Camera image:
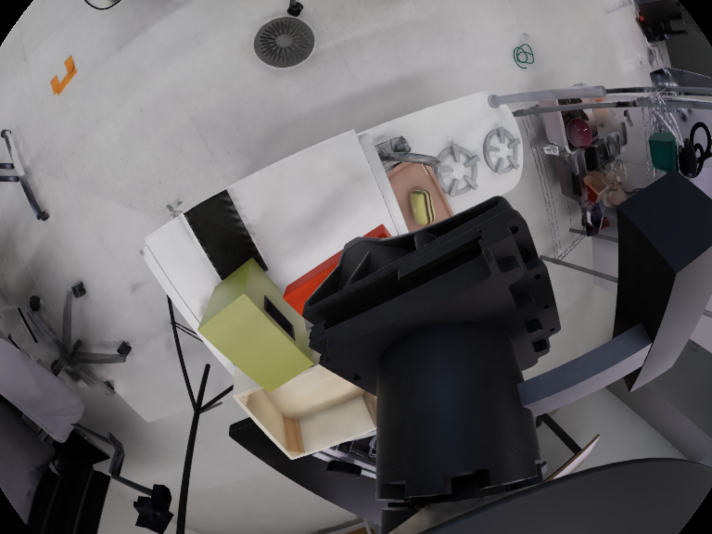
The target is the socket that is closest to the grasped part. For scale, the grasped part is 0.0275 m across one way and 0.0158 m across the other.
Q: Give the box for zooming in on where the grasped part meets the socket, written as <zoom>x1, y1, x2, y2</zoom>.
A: <zoom>220, 280, 320, 380</zoom>
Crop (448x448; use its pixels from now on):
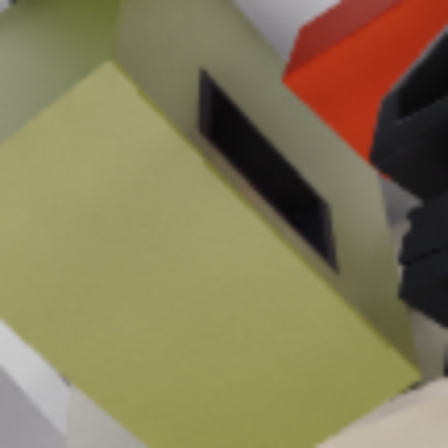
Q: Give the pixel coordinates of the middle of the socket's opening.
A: x=268, y=170
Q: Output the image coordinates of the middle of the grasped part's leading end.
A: x=342, y=105
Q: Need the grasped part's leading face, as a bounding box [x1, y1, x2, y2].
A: [279, 27, 399, 183]
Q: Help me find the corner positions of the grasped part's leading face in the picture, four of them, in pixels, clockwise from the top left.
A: x=298, y=27, x=399, y=126, x=387, y=183, x=279, y=81
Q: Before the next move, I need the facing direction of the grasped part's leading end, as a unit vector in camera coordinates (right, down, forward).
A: [-0.81, 0.50, 0.31]
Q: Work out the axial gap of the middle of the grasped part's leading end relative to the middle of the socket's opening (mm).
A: 19.3
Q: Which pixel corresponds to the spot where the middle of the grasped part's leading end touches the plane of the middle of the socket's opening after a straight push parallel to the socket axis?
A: x=258, y=165
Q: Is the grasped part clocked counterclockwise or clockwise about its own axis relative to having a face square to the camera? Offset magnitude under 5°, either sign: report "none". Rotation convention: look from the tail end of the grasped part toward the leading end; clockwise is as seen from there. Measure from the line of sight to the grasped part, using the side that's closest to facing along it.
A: counterclockwise
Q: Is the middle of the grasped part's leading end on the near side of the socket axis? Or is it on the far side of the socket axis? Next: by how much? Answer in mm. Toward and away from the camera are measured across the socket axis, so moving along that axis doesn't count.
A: Hard to tell from this view: somewhere between 6.0 mm to the near side and 6.0 mm to the far side. A closer look or another angle would help.
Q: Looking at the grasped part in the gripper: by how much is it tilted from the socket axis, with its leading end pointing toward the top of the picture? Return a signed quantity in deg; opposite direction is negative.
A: 3
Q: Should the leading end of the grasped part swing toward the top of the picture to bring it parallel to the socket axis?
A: no
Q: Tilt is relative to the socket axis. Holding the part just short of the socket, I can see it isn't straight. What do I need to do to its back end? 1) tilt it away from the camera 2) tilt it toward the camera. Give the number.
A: 1
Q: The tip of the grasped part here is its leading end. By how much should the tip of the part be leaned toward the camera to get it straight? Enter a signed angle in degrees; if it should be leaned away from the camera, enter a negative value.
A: 19°
